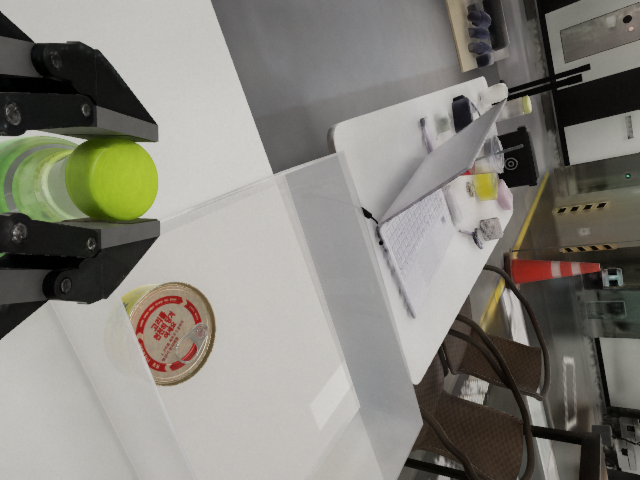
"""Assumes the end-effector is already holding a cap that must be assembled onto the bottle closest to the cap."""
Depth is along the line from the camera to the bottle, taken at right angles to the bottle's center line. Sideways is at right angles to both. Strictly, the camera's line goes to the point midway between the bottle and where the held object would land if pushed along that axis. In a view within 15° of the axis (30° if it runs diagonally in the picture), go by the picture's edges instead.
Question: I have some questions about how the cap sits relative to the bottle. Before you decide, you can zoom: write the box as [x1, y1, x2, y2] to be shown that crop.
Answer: [10, 100, 160, 250]
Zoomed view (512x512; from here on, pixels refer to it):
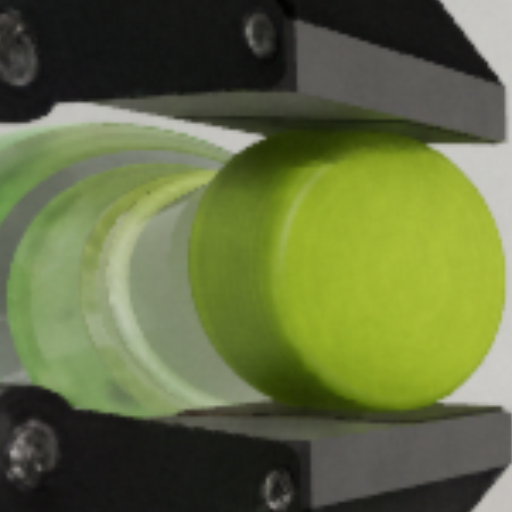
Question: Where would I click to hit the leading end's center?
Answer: (324, 272)
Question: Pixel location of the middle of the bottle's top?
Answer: (296, 278)
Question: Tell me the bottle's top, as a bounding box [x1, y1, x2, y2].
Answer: [168, 164, 408, 393]
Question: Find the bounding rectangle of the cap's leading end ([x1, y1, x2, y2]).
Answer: [186, 129, 439, 410]
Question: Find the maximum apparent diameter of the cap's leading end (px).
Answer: 284 px
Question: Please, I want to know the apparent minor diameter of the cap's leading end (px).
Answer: 248 px
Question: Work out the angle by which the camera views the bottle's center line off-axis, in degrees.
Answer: 27°
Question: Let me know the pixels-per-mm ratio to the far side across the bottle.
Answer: 8.7
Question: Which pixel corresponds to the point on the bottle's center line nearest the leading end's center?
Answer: (324, 267)
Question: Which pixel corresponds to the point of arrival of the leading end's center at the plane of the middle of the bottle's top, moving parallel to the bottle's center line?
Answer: (296, 283)
